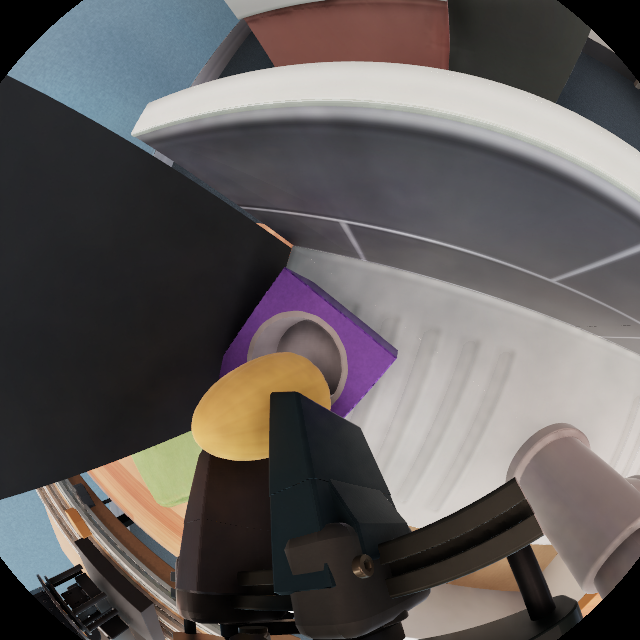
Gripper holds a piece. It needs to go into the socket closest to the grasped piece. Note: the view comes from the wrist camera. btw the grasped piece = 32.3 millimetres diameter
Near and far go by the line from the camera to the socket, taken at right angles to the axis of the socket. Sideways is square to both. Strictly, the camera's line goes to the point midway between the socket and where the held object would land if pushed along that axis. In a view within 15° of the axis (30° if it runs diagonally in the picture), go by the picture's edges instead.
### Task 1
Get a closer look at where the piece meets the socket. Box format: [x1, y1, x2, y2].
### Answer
[170, 250, 410, 490]
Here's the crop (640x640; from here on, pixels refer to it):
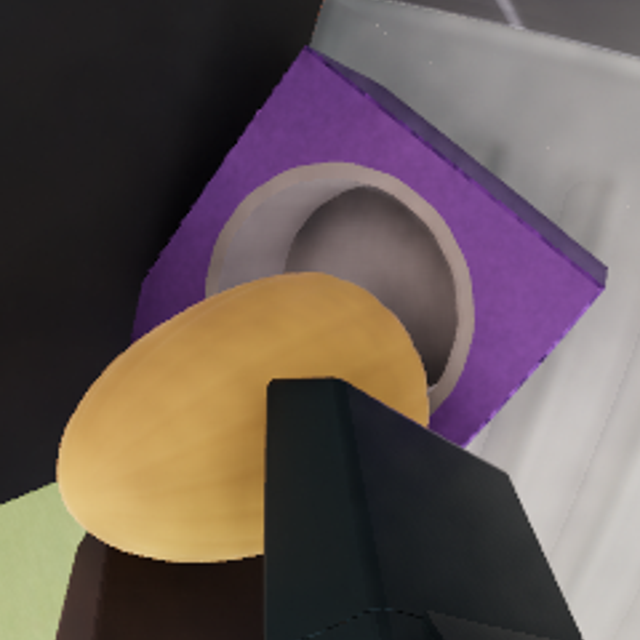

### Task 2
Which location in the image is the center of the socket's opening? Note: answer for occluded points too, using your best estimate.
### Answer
(329, 308)

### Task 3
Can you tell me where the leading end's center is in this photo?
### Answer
(312, 394)

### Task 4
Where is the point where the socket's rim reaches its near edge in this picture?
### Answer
(444, 253)

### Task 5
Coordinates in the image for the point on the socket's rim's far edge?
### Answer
(229, 355)

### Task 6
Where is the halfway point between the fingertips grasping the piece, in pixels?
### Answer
(265, 474)

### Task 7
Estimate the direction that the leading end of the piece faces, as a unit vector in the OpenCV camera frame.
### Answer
[0.36, 0.05, 0.93]

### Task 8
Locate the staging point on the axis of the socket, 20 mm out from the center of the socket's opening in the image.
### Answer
(261, 329)

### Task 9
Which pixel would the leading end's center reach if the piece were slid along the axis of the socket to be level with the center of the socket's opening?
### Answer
(326, 386)

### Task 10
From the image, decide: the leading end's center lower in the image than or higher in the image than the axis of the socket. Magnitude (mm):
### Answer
Lower, 10 mm

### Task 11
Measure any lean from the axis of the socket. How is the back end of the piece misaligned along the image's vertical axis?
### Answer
Tilted up

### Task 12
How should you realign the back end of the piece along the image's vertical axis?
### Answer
Tilt it down

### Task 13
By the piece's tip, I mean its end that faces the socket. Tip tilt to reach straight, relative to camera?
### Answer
4° away from the camera.

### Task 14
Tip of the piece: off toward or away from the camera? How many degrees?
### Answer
Toward, 4°

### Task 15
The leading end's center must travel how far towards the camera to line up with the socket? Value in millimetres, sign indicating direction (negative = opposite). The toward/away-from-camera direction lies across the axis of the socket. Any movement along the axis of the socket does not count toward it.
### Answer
5

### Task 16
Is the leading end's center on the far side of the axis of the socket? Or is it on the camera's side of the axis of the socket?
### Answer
Far side
